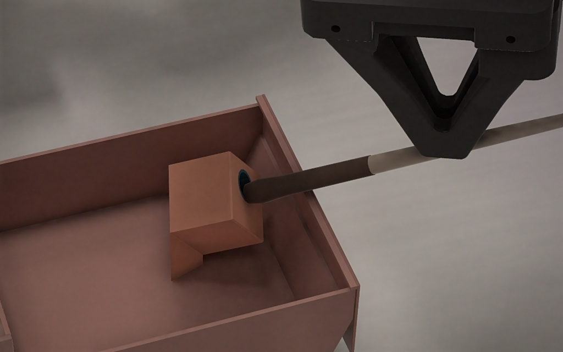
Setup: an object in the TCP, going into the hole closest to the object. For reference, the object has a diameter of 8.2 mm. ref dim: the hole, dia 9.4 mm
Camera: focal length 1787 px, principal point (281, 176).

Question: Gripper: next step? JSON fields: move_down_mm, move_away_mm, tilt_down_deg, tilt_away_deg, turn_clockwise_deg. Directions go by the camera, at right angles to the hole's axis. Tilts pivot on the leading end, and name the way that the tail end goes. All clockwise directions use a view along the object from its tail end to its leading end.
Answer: {"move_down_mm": -2.8, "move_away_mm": 0.6, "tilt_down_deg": 1, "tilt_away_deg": 4, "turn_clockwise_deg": 0}

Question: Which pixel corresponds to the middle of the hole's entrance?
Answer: (245, 186)

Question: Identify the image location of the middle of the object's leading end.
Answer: (248, 194)

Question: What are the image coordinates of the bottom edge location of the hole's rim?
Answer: (248, 200)

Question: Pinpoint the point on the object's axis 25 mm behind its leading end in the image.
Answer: (315, 178)

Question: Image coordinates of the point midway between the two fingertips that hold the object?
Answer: (445, 147)

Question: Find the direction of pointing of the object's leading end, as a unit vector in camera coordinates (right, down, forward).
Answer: [-0.88, 0.21, 0.43]

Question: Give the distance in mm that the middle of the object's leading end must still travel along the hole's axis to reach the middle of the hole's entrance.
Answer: 0.6 mm

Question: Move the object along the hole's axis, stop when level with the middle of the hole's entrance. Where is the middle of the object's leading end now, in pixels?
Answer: (246, 194)
